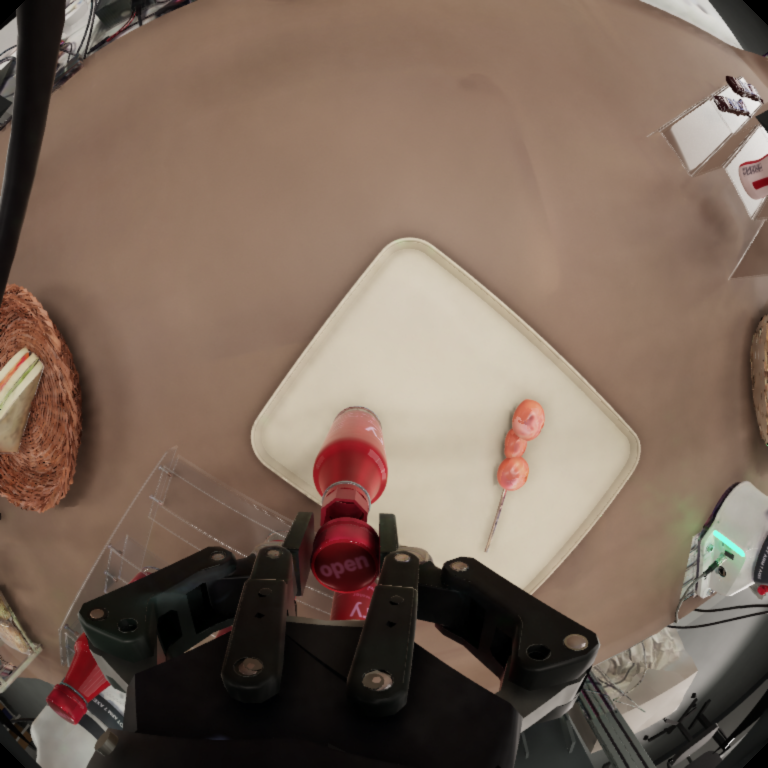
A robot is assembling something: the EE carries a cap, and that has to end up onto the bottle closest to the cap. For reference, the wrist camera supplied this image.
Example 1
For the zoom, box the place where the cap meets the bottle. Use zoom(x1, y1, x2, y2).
zoom(280, 490, 410, 620)
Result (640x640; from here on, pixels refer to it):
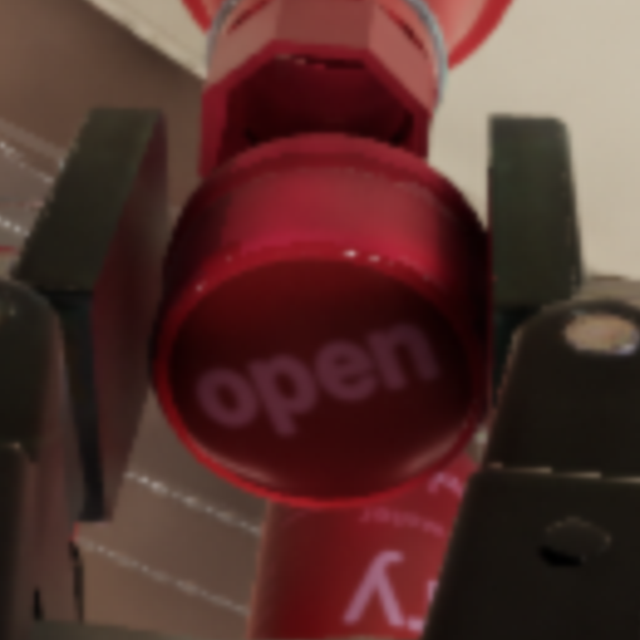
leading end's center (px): (330, 277)
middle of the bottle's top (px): (313, 145)
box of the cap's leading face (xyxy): [167, 134, 495, 408]
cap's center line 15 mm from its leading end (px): (321, 368)
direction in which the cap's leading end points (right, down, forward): [-0.04, -0.09, 1.00]
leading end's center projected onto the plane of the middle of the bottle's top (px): (341, 174)

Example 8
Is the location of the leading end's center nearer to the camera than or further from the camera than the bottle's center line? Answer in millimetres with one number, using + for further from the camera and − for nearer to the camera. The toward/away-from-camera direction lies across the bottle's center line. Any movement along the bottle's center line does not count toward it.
+2.9

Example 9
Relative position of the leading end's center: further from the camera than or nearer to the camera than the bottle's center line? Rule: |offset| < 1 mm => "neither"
further
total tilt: 1°
